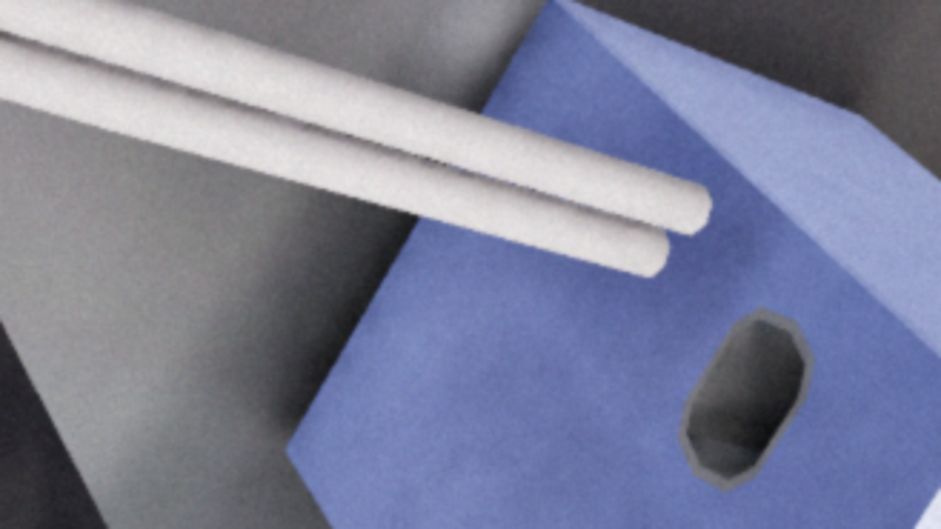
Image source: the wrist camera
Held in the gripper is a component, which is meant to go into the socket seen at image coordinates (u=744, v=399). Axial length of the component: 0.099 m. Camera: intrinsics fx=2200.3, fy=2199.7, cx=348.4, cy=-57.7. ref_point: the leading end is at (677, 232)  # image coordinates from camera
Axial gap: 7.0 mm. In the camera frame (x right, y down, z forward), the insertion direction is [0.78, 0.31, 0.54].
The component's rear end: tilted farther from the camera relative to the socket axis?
No

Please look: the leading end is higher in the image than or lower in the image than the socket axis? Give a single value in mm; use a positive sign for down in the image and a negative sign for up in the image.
-8.1

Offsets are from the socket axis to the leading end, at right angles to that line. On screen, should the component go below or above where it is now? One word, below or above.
below

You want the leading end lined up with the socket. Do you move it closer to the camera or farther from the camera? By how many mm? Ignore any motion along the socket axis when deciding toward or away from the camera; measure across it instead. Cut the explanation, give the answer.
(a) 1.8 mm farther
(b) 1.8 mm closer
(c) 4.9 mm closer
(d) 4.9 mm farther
b

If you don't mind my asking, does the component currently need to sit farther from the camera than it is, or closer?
closer

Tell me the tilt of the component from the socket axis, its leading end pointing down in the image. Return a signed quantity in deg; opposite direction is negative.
-1

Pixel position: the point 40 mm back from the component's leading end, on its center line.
(103, 61)

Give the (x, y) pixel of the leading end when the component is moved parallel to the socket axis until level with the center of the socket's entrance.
(760, 259)
